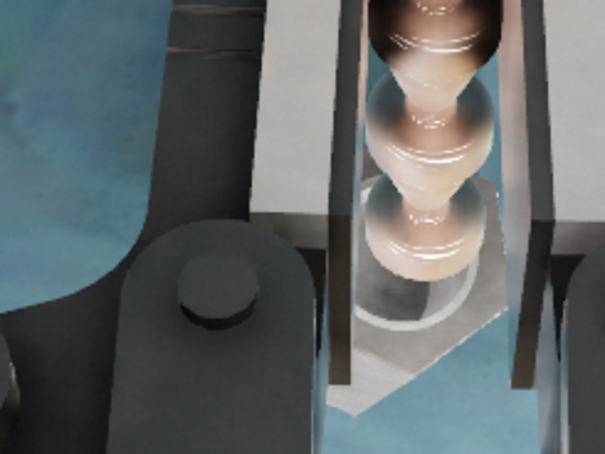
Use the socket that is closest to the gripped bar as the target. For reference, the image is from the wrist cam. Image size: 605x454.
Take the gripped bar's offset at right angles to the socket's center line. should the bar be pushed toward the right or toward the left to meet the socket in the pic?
toward the left
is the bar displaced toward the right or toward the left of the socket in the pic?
toward the right
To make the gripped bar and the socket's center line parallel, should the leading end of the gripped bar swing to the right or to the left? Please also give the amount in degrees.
11.8 degrees left
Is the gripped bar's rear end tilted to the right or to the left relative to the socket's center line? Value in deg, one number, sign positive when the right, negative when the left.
-11.8
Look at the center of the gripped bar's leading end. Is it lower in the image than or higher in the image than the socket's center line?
higher
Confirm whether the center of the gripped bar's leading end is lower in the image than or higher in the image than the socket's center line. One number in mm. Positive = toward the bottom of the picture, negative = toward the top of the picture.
-0.7
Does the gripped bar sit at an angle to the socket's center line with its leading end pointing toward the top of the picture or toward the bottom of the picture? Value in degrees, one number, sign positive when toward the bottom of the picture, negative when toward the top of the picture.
+17.9
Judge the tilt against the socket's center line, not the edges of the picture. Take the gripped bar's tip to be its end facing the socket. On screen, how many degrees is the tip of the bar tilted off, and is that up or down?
17.9°, down
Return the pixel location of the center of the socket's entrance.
(400, 251)
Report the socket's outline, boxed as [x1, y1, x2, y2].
[329, 182, 470, 321]
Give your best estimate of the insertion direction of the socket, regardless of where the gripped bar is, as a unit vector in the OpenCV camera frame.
[-0.33, 0.22, 0.92]
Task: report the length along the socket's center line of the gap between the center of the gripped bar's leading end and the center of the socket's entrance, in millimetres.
5.9
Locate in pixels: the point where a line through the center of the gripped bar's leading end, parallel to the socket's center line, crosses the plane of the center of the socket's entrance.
(410, 245)
